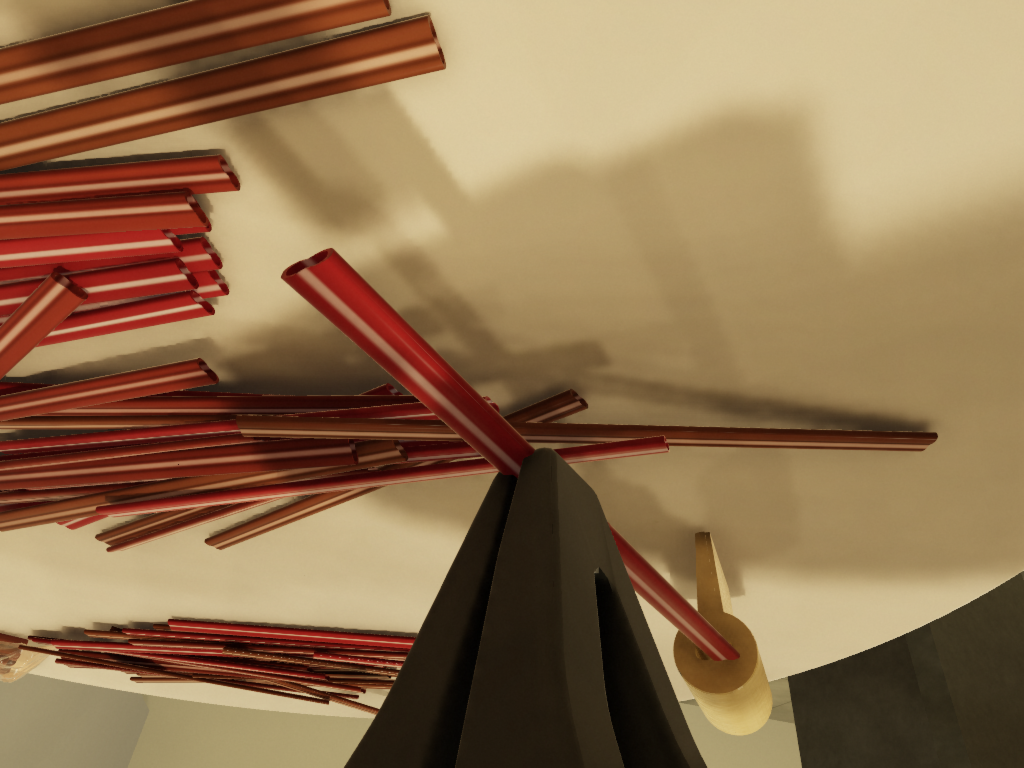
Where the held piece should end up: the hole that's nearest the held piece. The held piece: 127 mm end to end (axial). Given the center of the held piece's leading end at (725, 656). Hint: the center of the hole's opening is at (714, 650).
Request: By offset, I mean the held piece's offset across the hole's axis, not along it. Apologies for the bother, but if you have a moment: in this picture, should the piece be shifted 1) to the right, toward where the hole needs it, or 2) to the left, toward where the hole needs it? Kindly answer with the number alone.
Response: 2
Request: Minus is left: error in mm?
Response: 1.7 mm
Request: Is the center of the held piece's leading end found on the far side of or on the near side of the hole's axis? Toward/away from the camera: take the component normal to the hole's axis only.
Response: near side
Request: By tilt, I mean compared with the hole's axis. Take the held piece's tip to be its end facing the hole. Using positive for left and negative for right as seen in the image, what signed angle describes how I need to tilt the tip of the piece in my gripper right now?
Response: 9°
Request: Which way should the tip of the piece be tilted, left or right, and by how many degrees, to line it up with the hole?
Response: Left, 9 degrees
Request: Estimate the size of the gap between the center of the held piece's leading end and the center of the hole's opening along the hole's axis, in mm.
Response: 4.3 mm
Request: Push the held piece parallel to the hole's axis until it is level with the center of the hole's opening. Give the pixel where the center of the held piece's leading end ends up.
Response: (728, 662)
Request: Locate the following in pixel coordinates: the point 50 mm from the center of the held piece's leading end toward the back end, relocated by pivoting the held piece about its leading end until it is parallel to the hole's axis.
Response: (684, 556)
